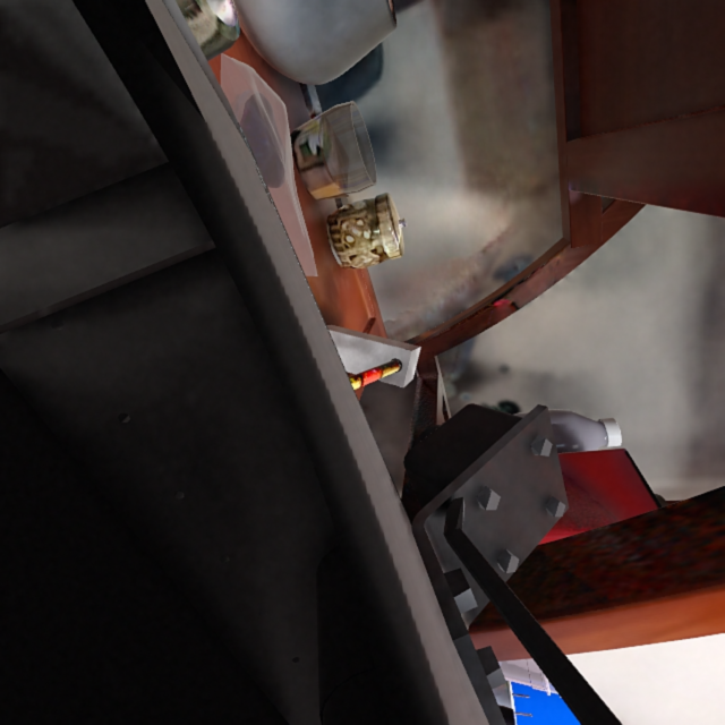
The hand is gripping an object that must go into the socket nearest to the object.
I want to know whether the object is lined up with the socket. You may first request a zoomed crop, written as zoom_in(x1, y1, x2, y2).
zoom_in(340, 290, 460, 410)
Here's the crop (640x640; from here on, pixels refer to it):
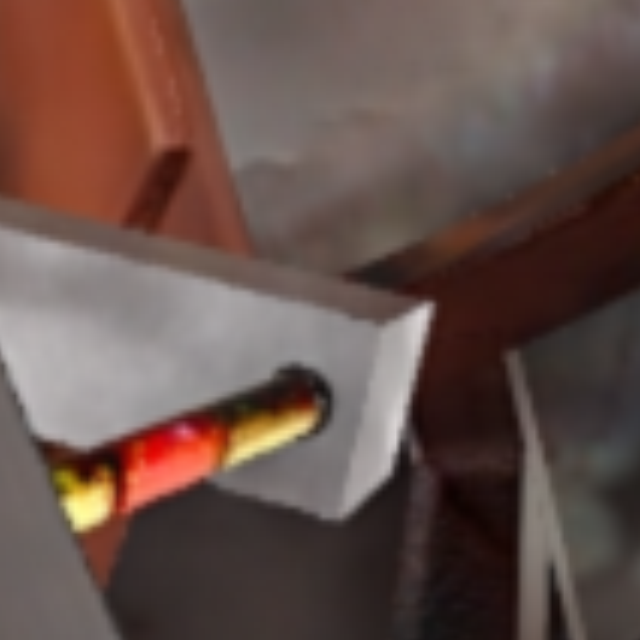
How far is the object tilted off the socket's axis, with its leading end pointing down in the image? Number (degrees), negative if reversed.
-7
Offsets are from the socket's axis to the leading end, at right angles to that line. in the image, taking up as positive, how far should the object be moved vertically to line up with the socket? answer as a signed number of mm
-2 mm
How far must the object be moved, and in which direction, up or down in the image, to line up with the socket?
2 mm down
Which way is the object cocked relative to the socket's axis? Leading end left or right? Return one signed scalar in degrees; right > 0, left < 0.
21
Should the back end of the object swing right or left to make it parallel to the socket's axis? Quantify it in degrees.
right, 21°
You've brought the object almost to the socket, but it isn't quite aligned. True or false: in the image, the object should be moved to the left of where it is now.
True
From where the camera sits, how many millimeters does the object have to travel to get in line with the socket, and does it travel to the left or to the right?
4 mm, to the left
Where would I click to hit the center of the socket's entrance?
[295, 402]
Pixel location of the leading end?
[299, 400]
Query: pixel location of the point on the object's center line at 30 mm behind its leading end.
[140, 465]
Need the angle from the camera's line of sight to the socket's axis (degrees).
14°
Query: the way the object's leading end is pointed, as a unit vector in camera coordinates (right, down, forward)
[0.61, -0.21, 0.76]
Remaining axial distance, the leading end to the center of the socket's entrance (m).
Hard to tell when looking along the axis: about 0.000 to 0.024 m. A look from the side would help.
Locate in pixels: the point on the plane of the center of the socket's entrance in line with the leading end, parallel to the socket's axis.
[326, 386]
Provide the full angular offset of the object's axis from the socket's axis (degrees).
22°
